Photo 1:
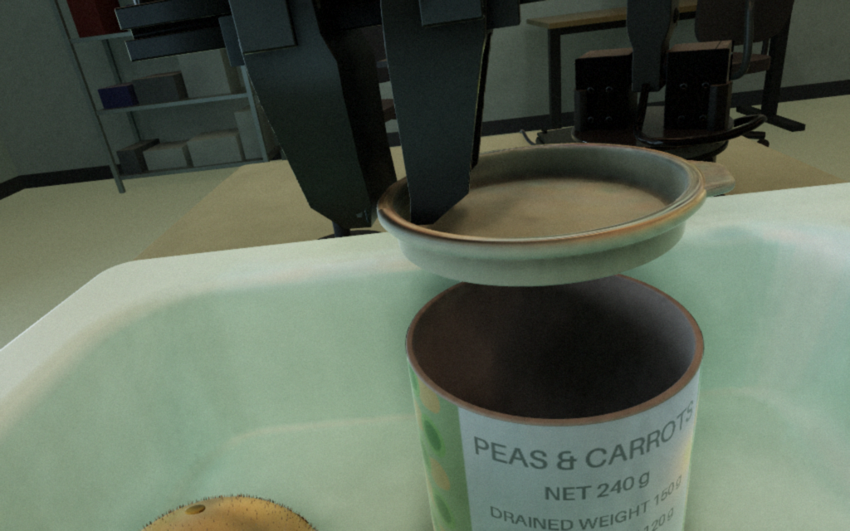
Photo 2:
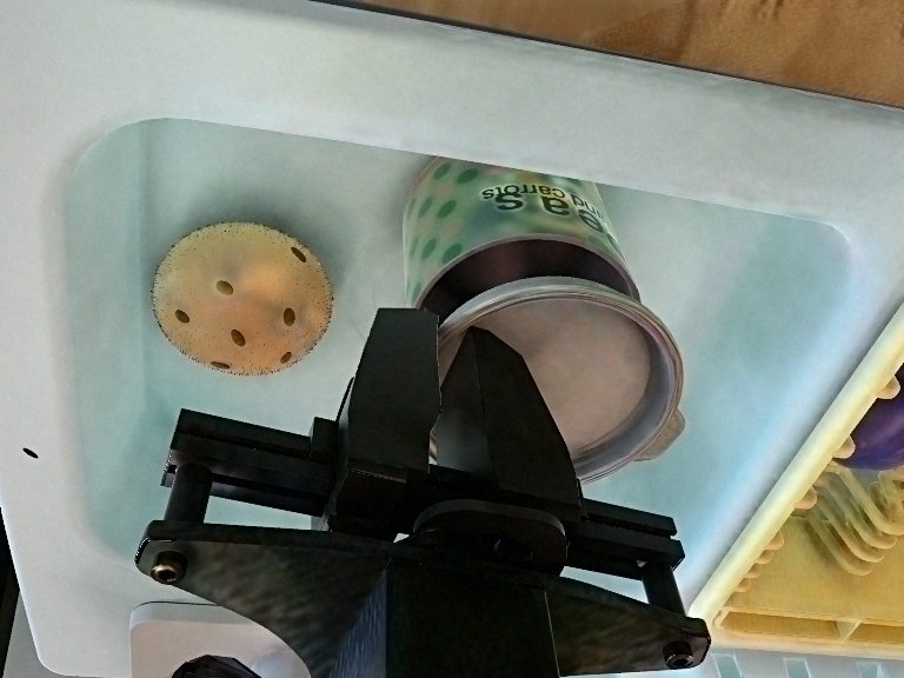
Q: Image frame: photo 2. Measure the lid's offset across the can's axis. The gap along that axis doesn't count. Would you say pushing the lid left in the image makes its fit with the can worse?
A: No
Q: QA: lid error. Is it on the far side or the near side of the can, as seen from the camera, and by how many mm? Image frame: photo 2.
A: Near side, 5.3 mm
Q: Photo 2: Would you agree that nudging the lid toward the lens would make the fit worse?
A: Yes
